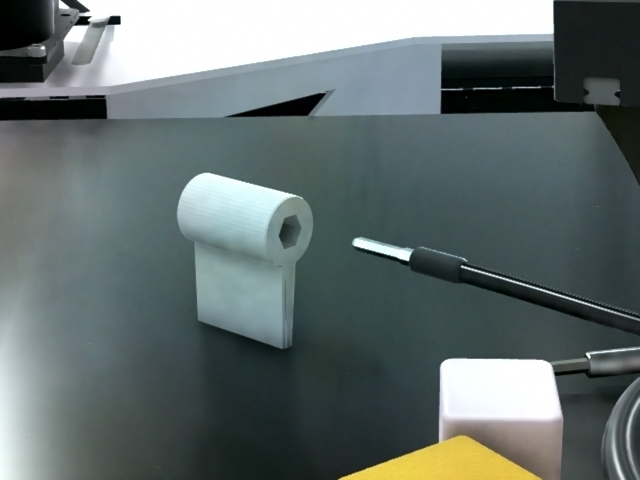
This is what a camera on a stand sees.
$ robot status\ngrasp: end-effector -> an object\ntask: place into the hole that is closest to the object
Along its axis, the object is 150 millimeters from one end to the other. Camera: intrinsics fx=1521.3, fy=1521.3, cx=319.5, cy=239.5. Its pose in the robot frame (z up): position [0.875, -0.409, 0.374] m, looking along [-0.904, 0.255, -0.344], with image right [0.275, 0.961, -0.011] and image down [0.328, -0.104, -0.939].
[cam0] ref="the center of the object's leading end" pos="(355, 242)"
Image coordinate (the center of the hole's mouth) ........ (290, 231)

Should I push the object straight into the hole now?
Yes. It's lined up and straight, so slide it straight in.
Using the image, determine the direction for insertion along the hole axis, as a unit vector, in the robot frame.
[-0.83, -0.56, 0.00]
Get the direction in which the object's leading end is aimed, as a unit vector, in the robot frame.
[-0.83, -0.57, 0.00]
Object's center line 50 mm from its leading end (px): (509, 285)
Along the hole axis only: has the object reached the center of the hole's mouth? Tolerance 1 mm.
No
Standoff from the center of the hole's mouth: 22.8 mm
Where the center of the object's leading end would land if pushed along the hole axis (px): (291, 225)
